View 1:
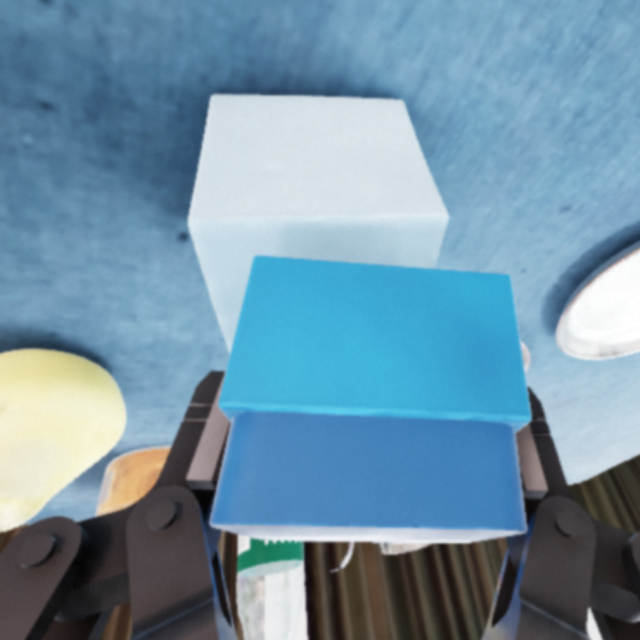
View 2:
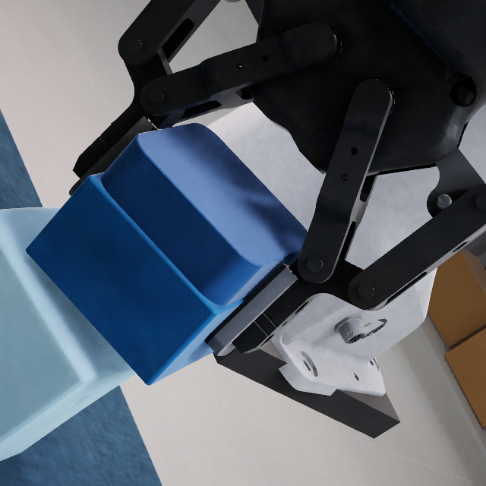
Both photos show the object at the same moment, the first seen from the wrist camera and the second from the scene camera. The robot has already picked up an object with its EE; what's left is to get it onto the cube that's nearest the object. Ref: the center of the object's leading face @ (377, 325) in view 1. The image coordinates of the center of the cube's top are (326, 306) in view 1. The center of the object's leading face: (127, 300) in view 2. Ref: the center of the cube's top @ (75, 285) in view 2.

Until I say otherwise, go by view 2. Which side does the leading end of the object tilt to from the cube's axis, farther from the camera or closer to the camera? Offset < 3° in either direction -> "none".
Farther
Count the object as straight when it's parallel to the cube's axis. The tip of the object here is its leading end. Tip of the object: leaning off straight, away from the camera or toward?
Away
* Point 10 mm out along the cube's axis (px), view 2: (97, 269)
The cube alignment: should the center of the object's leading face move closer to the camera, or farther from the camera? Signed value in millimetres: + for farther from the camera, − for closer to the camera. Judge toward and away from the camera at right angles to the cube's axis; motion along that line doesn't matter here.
-1.6
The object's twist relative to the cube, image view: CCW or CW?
CCW
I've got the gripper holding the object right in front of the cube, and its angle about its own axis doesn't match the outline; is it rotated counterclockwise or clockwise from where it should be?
It's rotated 2° counterclockwise from where it should be.
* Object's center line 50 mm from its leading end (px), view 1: (368, 510)
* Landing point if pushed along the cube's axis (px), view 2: (101, 318)
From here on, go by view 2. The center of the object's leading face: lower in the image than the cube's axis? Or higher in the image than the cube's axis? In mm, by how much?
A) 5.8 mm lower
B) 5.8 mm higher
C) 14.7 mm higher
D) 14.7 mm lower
D
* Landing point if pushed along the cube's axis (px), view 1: (371, 295)
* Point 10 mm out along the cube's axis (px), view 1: (329, 332)
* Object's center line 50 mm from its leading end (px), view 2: (217, 201)
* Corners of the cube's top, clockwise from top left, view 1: (185, 227), (447, 219), (411, 355), (234, 373)
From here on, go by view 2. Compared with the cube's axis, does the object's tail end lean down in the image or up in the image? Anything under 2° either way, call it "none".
Up
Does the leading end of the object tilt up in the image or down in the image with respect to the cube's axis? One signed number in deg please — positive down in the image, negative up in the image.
12
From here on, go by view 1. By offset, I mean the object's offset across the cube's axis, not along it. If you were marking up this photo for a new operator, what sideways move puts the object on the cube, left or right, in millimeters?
Left, 14.6 mm
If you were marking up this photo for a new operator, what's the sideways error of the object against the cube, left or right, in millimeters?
Right, 14.6 mm
